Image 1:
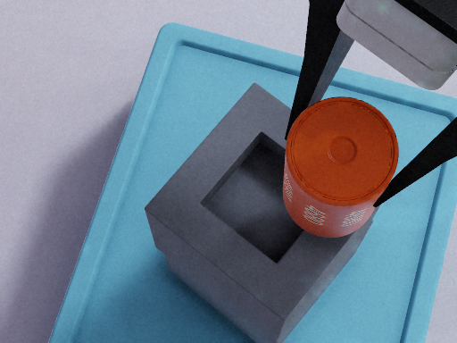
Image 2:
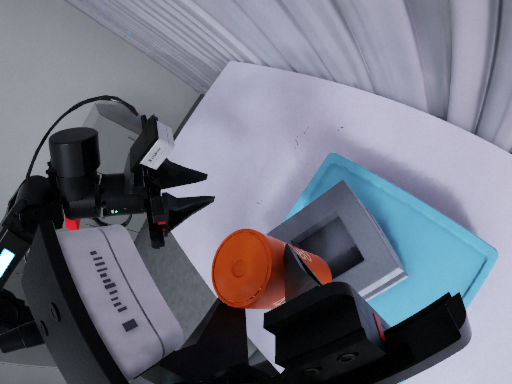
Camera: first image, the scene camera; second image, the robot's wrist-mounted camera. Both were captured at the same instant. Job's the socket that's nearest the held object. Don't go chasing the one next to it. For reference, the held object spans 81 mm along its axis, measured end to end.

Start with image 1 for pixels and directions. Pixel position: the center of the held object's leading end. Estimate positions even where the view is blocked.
(329, 191)

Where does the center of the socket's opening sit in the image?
(268, 195)

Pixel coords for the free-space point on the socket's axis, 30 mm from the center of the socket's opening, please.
(271, 177)

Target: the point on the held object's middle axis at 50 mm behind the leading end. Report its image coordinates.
(336, 167)

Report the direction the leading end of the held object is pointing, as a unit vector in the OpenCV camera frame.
[0.04, 0.23, 0.97]

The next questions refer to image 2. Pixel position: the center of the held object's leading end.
(305, 281)

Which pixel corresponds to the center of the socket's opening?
(325, 250)

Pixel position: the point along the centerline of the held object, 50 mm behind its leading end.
(270, 274)

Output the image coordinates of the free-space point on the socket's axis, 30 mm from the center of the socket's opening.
(311, 245)

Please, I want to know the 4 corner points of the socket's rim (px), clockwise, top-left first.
(289, 240), (335, 209), (364, 259), (313, 290)

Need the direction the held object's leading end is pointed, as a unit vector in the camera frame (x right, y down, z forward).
[0.62, 0.37, 0.69]

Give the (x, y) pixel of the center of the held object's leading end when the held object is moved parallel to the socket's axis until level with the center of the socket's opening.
(311, 282)

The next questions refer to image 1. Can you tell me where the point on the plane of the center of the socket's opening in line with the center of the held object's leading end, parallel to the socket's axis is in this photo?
(327, 198)

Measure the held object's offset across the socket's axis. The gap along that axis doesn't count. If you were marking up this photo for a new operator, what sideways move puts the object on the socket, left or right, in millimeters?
Left, 28.8 mm

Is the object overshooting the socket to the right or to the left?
right

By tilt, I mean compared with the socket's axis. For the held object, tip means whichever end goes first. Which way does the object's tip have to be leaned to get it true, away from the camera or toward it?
Toward

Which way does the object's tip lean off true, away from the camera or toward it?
Away

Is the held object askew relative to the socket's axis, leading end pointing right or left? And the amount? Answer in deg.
Right, 1°

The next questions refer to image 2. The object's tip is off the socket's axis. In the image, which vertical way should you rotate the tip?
Up

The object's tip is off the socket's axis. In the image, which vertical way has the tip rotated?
Down

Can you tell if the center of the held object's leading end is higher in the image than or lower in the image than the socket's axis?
Lower

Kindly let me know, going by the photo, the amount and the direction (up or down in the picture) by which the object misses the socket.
Down, 28.7 mm
